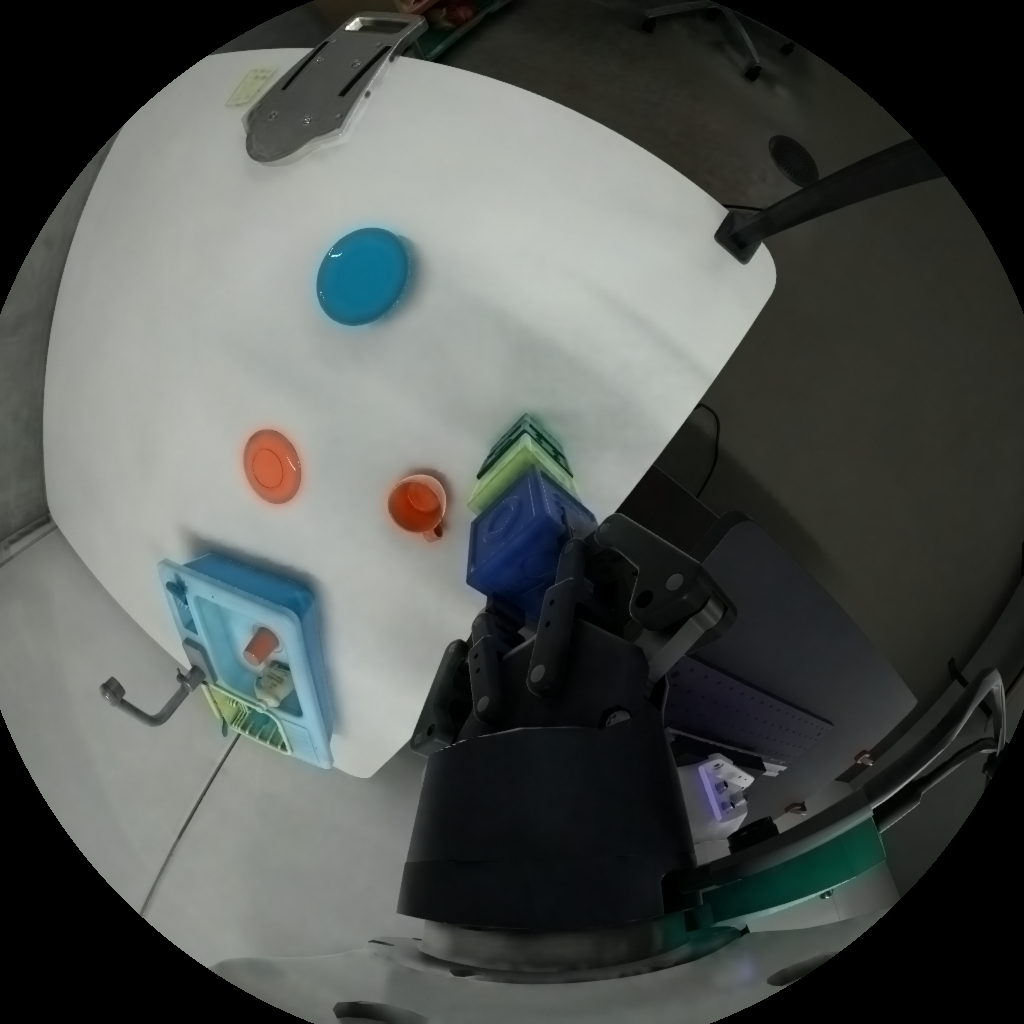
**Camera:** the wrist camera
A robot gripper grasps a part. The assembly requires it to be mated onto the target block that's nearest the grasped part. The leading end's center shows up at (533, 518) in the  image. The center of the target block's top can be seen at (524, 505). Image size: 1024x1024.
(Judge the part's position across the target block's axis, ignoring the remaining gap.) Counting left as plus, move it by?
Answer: 5.6 mm

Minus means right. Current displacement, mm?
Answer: -5.6 mm

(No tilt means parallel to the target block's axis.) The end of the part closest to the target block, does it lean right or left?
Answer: It leans left.

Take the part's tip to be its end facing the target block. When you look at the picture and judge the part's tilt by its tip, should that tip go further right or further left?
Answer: The tip should go further right.

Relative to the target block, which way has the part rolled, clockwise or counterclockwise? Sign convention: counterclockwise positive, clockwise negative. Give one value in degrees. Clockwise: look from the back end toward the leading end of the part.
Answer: 0.5

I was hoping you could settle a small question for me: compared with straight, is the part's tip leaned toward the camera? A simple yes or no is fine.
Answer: Yes

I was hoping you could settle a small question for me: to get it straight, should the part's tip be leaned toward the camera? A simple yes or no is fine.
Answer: No
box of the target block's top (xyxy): [465, 447, 583, 558]
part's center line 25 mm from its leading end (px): (537, 543)
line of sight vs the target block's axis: 21.3°
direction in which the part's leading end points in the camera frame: [-0.04, -0.53, 0.84]
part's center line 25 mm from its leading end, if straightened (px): (533, 536)
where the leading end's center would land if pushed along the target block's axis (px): (533, 508)
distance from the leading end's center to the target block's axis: 5.8 mm
